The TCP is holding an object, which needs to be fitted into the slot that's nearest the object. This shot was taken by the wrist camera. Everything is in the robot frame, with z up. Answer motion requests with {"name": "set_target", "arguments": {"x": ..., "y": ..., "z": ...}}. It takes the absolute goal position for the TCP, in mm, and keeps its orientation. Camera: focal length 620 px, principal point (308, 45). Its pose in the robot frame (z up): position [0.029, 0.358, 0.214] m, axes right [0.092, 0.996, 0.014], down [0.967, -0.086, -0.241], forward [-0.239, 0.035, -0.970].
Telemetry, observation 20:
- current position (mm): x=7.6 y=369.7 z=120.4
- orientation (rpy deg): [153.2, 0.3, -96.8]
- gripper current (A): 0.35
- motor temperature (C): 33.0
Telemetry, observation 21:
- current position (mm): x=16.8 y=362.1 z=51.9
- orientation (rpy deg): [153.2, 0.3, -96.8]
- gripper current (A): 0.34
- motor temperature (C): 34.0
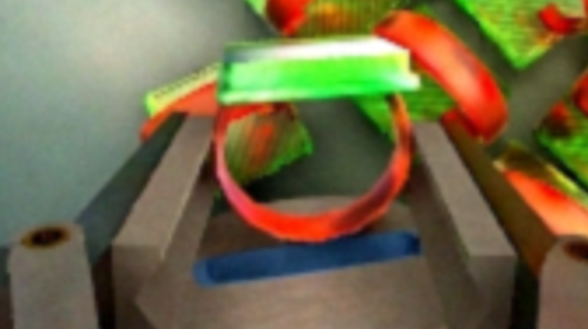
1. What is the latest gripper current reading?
0.34 A
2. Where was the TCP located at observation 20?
x=7.6 y=369.7 z=120.4
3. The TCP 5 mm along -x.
{"name": "set_target", "arguments": {"x": 11.8, "y": 362.1, "z": 51.9}}
